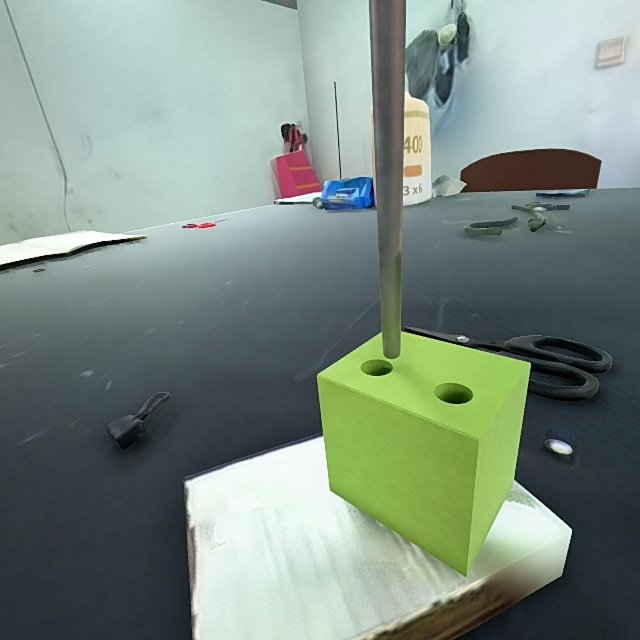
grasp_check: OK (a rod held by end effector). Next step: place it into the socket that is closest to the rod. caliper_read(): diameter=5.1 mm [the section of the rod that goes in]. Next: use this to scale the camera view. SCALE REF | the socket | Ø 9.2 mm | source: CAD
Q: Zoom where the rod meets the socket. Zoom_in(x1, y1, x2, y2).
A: zoom_in(330, 250, 490, 410)
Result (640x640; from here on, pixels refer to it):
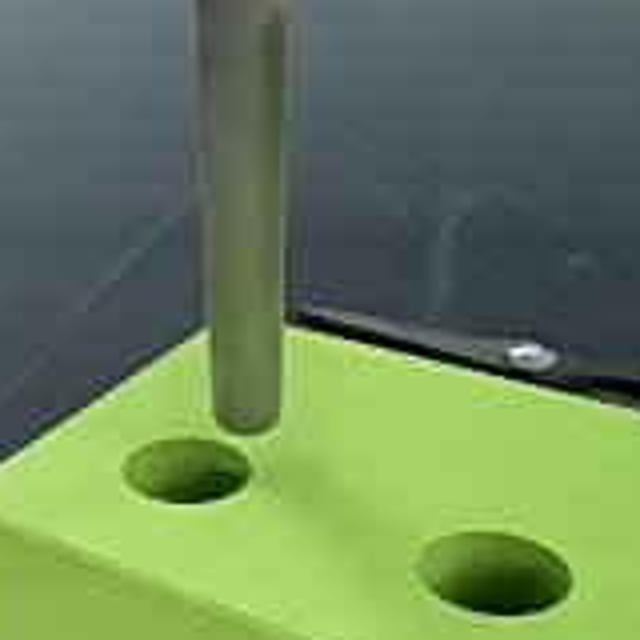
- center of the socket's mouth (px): [186, 469]
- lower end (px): [246, 409]
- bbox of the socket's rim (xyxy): [121, 437, 252, 504]
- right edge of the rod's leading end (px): [282, 409]
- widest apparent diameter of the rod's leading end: 72 px
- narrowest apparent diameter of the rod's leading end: 55 px
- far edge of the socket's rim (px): [186, 437]
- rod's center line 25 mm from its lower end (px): [244, 148]
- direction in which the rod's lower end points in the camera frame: [0.15, 0.68, 0.72]
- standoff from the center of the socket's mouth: 3.0 mm
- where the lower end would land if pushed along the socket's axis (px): [247, 446]
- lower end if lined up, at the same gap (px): [185, 431]

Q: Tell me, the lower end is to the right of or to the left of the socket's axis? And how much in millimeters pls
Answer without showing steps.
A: right, 4.3 mm

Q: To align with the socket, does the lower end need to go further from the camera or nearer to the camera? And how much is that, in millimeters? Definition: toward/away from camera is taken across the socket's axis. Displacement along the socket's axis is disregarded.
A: nearer, 3.1 mm

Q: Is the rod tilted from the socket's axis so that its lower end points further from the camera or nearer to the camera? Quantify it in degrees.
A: further, 24 deg
